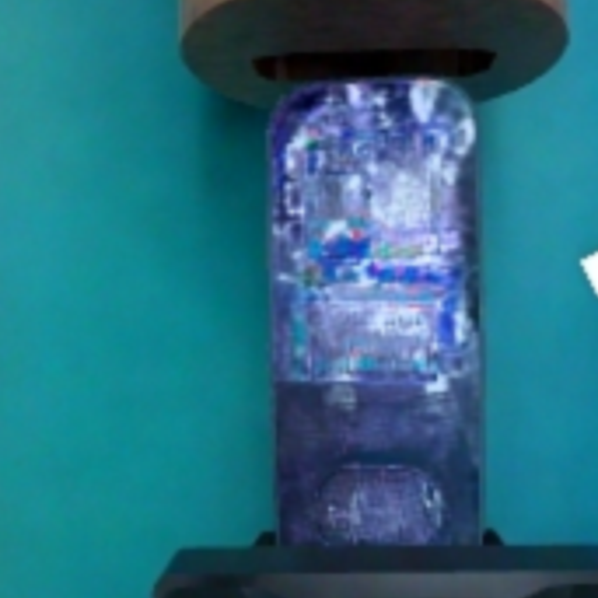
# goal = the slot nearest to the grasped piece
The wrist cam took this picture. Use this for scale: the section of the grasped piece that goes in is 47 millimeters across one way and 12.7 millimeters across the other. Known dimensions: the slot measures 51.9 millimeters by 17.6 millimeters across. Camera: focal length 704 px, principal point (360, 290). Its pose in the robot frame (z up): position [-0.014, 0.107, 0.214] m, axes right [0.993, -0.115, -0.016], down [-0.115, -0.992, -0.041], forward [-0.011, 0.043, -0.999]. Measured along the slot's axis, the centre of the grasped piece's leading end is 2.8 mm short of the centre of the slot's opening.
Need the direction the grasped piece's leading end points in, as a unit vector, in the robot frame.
[0.10, 0.99, 0.08]
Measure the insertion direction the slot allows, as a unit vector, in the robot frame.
[0.09, 1.00, 0.00]
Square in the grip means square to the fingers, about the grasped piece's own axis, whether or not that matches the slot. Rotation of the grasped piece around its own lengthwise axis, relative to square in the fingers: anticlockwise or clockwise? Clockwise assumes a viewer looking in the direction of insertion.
Anticlockwise
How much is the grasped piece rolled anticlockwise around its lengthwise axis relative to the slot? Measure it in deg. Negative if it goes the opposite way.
+8
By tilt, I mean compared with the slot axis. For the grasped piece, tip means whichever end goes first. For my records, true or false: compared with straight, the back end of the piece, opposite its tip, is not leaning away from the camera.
False
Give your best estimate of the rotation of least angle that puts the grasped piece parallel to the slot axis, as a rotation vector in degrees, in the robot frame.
[-4, 0, 1]
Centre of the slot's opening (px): (373, 65)
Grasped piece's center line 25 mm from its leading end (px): (374, 195)
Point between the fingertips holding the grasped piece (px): (377, 549)
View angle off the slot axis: 70 degrees
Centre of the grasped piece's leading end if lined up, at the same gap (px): (373, 78)
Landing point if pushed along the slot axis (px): (372, 69)
